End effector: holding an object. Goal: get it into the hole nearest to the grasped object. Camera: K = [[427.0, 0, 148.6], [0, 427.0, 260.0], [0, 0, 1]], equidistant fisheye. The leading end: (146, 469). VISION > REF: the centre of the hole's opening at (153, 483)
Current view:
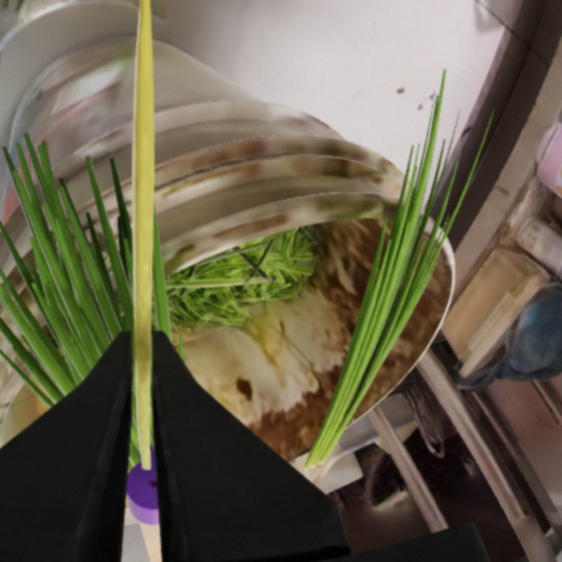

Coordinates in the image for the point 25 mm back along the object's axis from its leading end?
(146, 447)
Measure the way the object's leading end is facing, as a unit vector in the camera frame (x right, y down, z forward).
[0.00, 0.76, 0.65]
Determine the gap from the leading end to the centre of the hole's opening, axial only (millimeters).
5.0
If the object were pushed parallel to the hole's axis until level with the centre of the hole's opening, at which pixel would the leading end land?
(146, 473)
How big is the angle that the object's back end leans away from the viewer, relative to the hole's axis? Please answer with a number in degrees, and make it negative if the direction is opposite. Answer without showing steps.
1
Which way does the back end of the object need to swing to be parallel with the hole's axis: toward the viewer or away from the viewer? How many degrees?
1° toward
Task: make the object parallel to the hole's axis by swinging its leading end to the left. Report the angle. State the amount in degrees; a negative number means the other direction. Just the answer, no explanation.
-1
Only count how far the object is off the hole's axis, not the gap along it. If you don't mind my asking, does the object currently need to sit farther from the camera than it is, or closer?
closer
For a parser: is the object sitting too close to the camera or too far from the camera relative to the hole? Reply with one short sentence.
It is too far from the camera.
